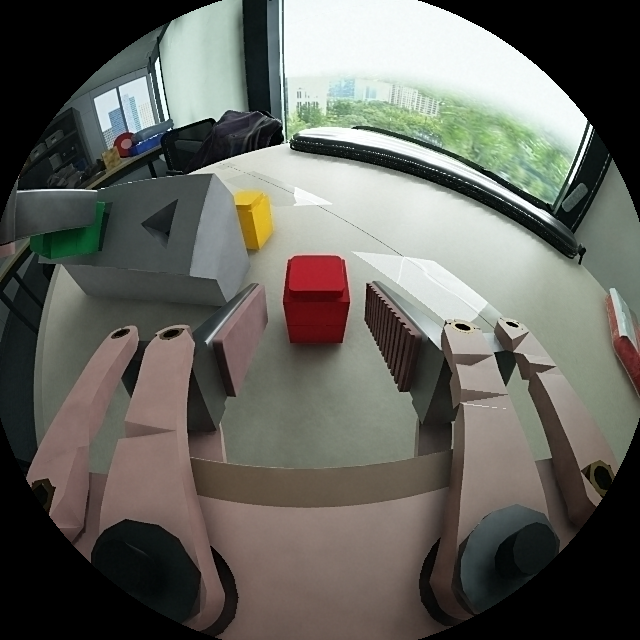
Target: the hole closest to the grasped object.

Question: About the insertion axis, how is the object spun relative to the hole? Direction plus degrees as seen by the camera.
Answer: CW 7°

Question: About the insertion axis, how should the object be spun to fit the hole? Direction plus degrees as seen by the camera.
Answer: CCW 7°

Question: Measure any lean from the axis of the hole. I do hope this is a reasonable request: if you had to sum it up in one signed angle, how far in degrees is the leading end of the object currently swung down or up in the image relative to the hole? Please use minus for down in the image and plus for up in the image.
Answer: +11°

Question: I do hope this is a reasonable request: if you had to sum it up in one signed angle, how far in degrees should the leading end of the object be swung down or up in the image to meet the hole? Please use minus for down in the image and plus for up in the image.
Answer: -11°
